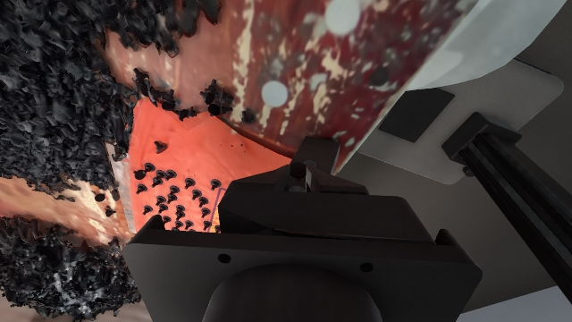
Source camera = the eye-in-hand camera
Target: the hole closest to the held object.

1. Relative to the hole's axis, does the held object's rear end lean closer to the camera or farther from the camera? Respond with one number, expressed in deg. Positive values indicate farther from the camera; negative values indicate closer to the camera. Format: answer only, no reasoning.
-12

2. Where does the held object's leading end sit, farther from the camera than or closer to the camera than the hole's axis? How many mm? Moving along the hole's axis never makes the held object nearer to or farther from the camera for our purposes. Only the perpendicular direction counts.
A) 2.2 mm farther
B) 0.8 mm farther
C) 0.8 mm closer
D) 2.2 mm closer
D

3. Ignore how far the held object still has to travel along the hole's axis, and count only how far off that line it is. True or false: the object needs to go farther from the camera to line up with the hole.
True
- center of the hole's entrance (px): [297, 191]
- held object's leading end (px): [297, 179]
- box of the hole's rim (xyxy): [290, 186, 304, 196]
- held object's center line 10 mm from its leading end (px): [298, 171]
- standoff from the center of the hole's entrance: 14.9 mm
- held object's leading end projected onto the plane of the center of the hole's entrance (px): [297, 193]
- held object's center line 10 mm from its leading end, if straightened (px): [298, 169]
